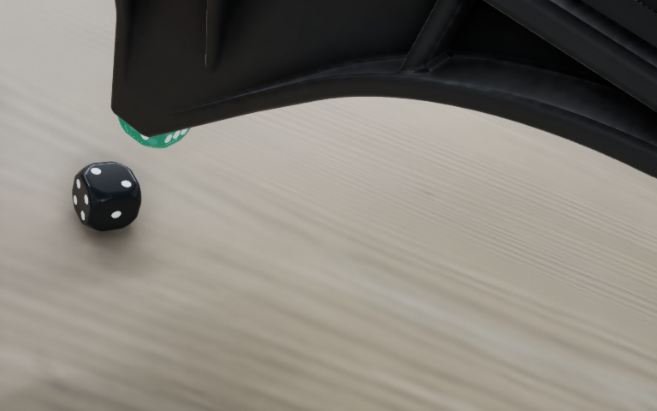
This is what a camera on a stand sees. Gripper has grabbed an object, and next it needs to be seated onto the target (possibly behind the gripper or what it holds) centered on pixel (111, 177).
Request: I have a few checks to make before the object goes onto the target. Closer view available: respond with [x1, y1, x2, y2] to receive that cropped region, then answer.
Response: [50, 80, 240, 270]
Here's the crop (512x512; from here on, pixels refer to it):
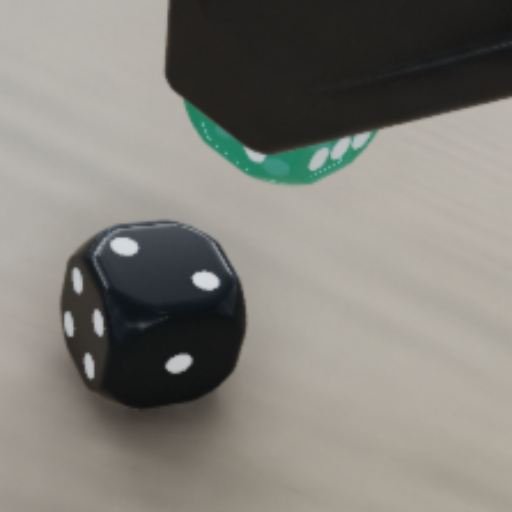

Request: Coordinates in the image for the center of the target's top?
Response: (165, 263)

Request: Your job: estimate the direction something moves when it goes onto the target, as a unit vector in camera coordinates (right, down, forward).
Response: [-0.38, 0.71, 0.60]

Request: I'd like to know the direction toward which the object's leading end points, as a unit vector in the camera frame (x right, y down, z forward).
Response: [-0.38, 0.69, 0.61]

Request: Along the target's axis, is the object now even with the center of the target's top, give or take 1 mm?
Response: no

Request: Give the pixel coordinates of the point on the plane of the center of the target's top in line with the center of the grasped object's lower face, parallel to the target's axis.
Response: (238, 273)

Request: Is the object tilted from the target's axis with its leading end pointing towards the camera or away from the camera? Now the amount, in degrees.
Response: away, 1 degree
